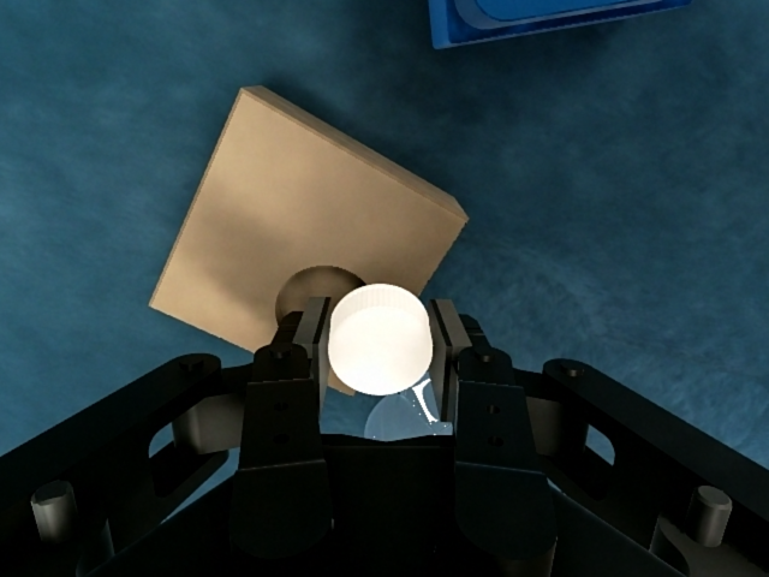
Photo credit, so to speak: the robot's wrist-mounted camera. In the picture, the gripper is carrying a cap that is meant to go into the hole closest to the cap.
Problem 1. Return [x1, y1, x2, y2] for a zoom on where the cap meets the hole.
[240, 150, 600, 510]
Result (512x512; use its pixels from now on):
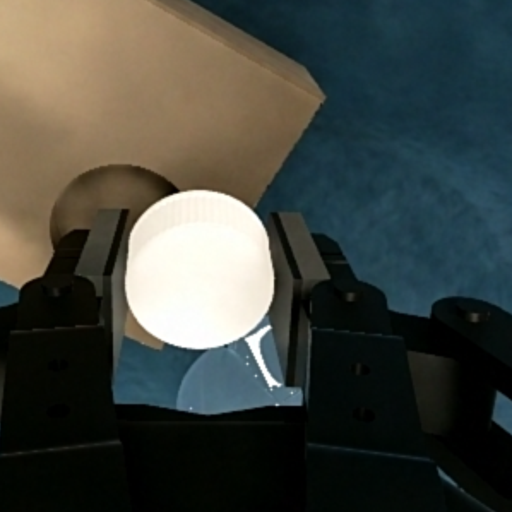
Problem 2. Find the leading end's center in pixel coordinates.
[198, 254]
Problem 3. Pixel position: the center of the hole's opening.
[122, 231]
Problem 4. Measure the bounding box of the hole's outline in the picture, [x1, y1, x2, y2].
[49, 164, 194, 293]
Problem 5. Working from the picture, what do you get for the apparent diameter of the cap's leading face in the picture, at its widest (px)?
142 px
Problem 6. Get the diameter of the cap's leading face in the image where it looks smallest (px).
122 px
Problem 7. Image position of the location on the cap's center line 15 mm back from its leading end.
[200, 291]
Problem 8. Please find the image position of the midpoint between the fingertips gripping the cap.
[199, 262]
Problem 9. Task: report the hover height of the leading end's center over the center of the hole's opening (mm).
6.3 mm
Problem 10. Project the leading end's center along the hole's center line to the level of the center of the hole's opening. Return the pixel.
[197, 241]
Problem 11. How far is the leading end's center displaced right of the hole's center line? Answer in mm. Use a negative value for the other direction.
17.6
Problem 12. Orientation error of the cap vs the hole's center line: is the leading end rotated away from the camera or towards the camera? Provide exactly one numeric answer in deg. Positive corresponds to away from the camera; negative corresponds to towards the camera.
-2.1
